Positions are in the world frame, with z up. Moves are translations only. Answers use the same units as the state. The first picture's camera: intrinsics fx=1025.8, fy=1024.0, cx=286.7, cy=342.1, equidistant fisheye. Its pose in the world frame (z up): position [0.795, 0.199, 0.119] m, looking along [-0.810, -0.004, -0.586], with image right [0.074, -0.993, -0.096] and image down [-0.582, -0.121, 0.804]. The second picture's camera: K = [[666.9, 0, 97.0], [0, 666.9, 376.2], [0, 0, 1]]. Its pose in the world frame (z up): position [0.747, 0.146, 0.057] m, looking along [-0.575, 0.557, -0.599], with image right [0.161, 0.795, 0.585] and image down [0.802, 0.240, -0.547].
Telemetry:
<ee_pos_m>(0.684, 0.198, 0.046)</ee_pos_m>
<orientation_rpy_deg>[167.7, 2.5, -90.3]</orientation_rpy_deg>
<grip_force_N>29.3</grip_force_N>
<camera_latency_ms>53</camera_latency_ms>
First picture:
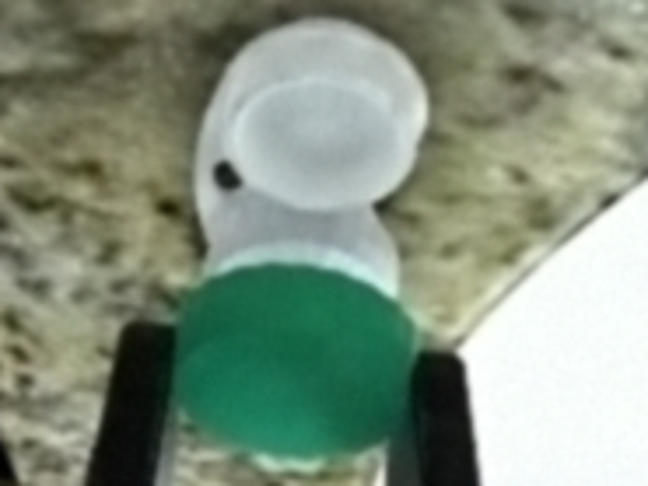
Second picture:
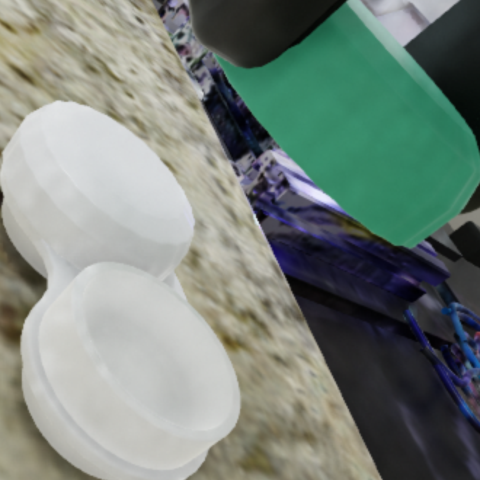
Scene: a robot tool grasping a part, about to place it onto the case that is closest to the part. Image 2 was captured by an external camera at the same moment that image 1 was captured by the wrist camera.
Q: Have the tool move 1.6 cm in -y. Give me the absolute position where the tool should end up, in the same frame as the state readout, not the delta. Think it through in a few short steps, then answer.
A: Now at (0.684, 0.198, 0.046)
Move by (0.000, -0.016, 0.000)
x: 0.684 + 0.000 = 0.684
y: 0.198 - 0.016 = 0.182
z: 0.046 + 0.000 = 0.046
Final answer: (0.684, 0.182, 0.046)
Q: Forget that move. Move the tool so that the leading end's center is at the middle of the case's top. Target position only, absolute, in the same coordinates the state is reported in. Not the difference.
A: (0.692, 0.198, 0.018)
